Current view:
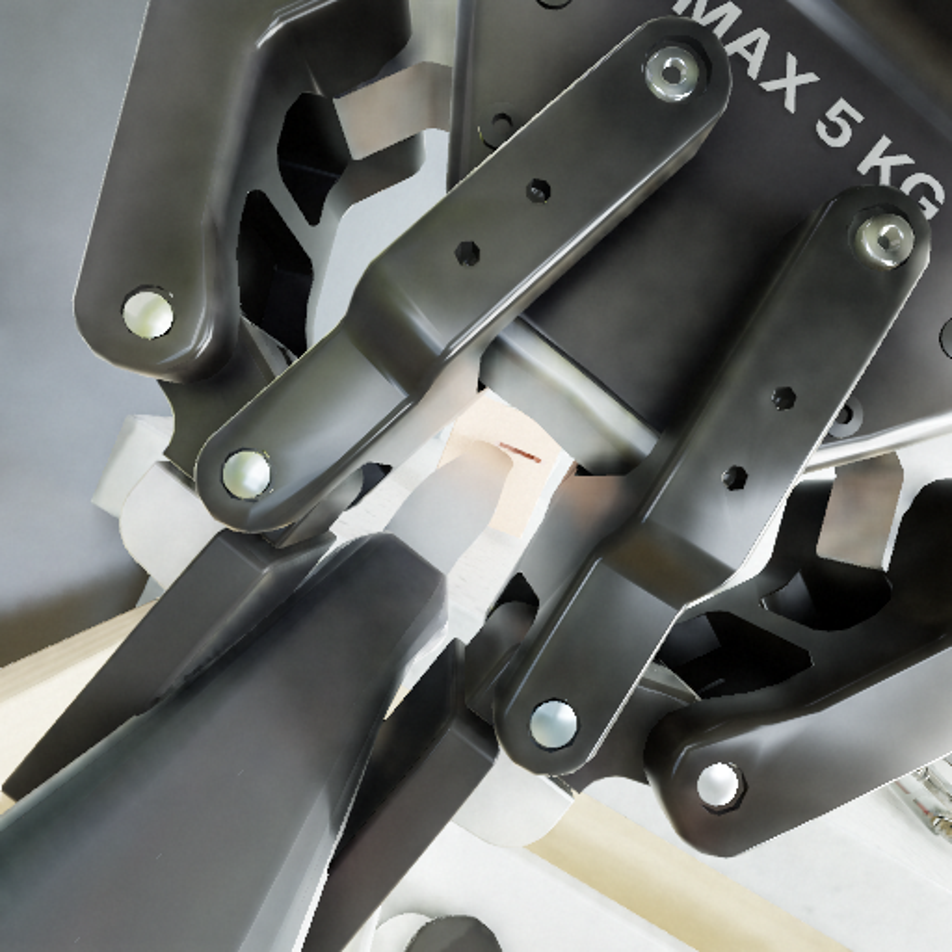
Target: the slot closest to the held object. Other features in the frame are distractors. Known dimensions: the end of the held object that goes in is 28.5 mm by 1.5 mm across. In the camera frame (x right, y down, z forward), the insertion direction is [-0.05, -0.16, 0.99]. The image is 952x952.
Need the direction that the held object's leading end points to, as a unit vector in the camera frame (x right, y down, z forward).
[0.19, -0.26, 0.95]
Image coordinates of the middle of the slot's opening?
[520, 452]
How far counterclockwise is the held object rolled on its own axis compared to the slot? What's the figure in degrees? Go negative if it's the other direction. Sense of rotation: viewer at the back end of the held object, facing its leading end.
-8
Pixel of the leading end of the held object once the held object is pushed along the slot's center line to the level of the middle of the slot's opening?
[497, 448]
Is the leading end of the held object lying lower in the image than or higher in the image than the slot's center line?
Higher
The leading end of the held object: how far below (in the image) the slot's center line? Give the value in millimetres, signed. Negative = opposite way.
-3.2
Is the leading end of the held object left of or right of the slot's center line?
Left
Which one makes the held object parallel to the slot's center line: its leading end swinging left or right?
Left
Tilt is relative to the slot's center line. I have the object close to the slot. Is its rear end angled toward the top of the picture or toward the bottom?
Bottom
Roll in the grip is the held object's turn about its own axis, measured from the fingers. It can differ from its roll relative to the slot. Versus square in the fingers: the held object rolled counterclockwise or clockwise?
Counterclockwise
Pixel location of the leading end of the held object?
[497, 448]
